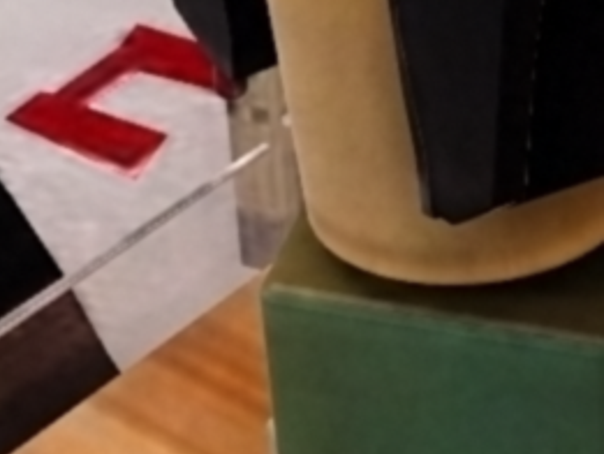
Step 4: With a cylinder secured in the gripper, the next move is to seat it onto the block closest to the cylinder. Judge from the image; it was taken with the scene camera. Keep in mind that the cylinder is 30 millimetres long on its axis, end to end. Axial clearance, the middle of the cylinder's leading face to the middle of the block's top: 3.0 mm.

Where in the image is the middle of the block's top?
[464, 226]
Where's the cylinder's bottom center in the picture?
[467, 198]
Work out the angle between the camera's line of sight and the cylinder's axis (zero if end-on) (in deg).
58
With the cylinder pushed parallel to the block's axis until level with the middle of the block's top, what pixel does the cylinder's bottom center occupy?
[469, 225]
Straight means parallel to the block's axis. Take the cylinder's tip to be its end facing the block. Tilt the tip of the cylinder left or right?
Left
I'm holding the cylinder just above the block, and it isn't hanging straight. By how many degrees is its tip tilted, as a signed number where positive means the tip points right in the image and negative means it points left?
5°
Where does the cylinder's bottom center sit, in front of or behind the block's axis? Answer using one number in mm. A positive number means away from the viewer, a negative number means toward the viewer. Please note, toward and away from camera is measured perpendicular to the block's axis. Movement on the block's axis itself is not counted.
0
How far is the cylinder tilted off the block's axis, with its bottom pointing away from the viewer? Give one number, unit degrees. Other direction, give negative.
-3
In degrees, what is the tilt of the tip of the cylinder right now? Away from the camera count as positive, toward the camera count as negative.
-3°
